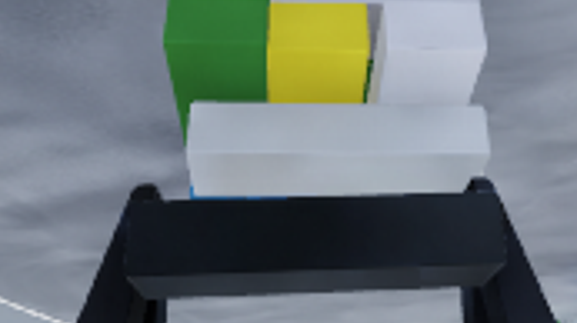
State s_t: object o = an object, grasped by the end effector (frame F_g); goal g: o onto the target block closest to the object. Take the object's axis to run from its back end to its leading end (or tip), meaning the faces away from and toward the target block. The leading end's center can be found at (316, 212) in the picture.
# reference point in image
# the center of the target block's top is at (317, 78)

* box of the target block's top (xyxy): [264, 48, 372, 104]
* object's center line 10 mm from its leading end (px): (318, 280)
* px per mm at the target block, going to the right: 6.1
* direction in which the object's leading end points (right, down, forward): [-0.05, -0.88, 0.47]
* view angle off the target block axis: 56°
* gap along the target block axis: 24 mm
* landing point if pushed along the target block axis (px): (315, 78)
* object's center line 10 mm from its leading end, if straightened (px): (316, 278)
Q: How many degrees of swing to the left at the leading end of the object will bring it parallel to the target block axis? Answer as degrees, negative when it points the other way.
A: -1
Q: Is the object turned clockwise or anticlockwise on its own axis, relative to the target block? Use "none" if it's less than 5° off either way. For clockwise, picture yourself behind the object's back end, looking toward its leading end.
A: none
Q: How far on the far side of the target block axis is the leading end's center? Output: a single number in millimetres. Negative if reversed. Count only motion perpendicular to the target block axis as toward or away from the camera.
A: 0
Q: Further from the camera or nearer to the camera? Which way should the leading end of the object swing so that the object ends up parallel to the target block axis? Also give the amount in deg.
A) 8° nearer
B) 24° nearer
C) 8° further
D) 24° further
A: C
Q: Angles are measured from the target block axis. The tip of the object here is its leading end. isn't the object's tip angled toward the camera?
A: yes
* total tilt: 8°
